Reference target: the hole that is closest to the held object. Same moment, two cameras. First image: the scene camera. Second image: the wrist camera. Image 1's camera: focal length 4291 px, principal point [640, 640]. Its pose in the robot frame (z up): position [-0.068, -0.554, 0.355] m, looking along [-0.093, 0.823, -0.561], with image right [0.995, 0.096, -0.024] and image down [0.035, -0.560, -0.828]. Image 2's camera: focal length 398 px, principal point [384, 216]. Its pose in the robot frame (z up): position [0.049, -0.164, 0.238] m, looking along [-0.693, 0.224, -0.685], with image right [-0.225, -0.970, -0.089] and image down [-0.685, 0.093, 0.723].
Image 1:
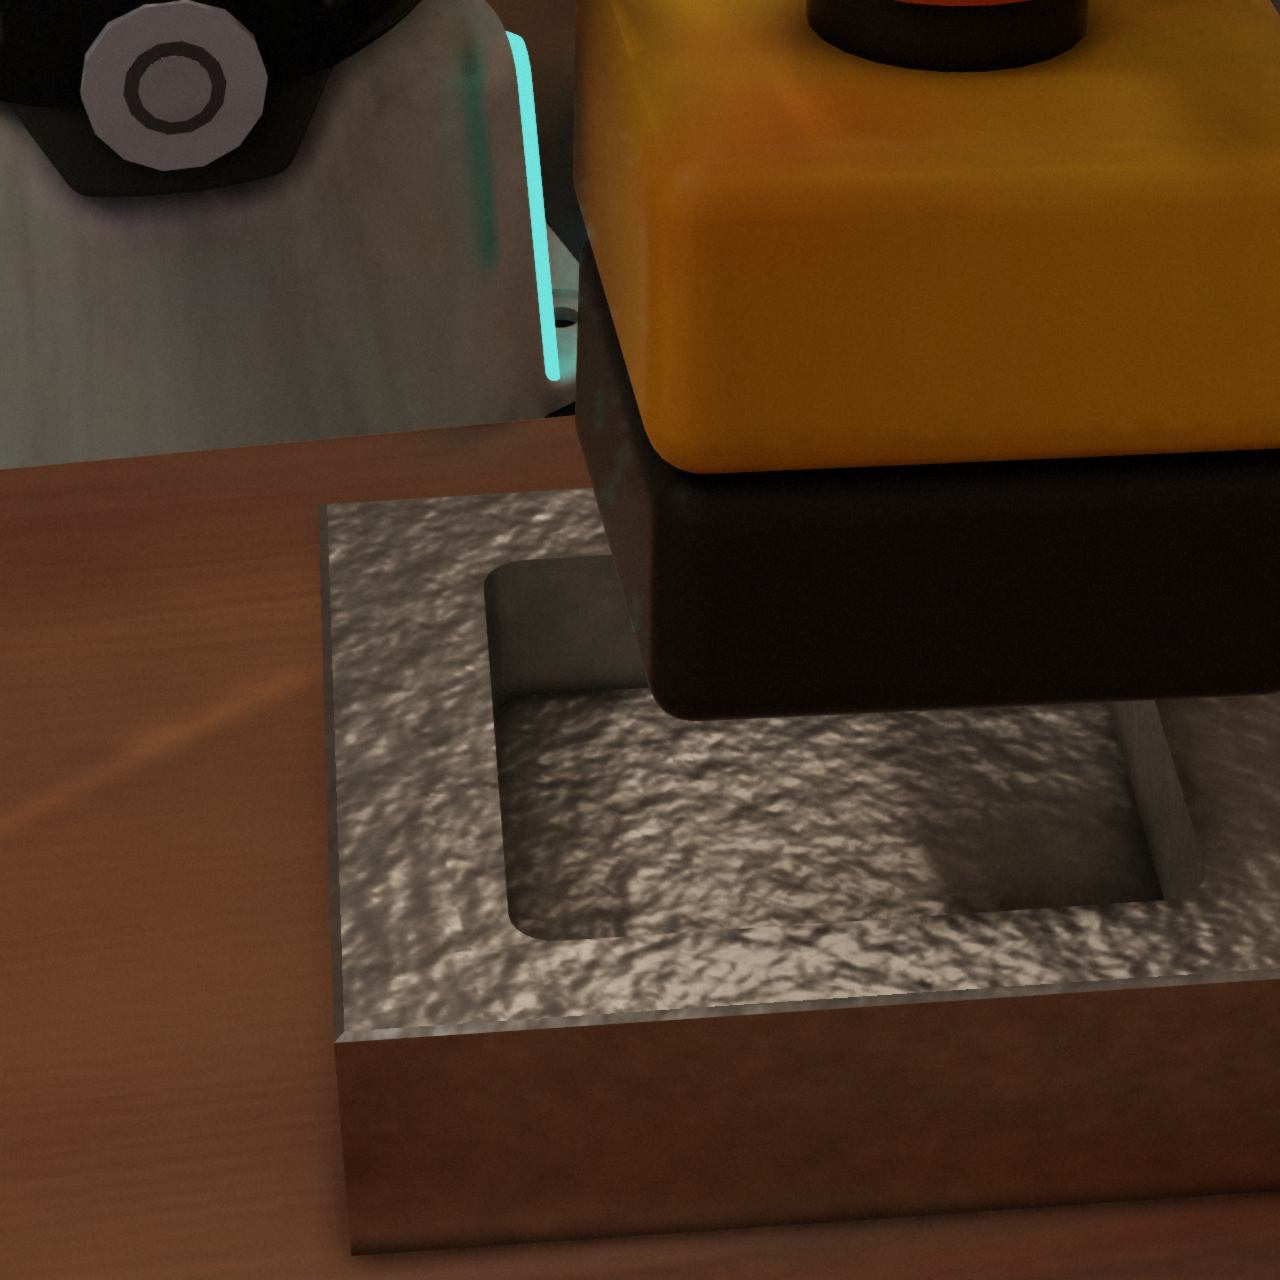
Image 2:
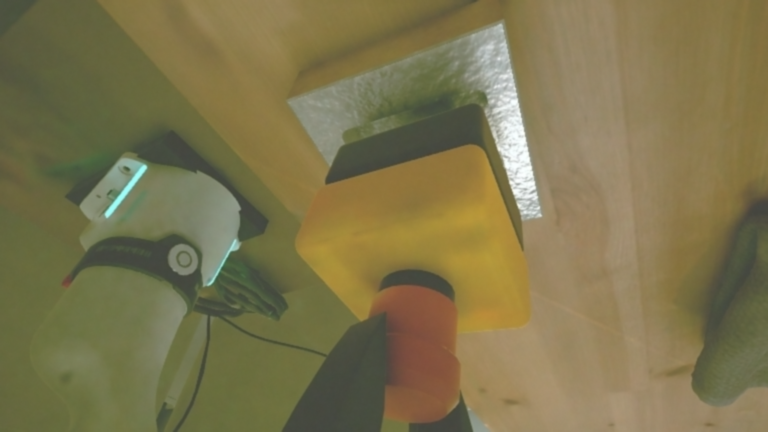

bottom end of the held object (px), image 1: [921, 561]
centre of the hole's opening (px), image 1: [825, 720]
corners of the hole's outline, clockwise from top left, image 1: [478, 562], [1101, 524], [1216, 897], [511, 944]
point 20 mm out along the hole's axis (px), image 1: [826, 578]
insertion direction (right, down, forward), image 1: [0.02, 0.83, 0.56]
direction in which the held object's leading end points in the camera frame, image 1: [-0.03, 0.87, 0.49]
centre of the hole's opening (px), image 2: [431, 168]
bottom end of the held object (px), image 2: [432, 181]
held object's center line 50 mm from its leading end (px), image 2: [419, 258]
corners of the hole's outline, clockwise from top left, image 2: [338, 132], [484, 85], [514, 200], [393, 226]
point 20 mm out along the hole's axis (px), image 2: [430, 192]
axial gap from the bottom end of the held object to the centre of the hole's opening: 2.42 cm
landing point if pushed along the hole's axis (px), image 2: [432, 152]
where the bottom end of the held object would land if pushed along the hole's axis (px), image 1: [918, 735]

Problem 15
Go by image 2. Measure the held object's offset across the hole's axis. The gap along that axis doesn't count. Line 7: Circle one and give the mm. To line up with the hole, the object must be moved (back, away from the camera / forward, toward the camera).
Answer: Back, away from the camera, 11.3 mm

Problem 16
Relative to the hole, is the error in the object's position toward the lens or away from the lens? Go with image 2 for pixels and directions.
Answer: Toward the lens

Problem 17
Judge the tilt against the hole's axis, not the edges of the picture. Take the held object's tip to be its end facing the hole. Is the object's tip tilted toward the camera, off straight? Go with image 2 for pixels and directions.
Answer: No.

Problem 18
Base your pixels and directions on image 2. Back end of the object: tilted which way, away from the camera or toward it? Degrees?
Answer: Toward the camera, 2°

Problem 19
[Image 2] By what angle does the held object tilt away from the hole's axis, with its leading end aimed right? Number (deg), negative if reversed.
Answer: 6

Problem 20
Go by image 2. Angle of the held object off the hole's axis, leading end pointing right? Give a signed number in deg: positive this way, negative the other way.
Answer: 6

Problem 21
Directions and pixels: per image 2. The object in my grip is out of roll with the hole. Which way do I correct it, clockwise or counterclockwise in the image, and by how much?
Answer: Clockwise, by 4°.

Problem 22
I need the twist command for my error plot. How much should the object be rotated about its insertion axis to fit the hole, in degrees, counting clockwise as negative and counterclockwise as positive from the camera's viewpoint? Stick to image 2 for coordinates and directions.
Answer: -4°

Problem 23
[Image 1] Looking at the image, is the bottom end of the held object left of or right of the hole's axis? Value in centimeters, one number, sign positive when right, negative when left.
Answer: 1.09

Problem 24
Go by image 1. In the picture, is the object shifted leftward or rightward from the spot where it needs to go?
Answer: It's shifted rightward.
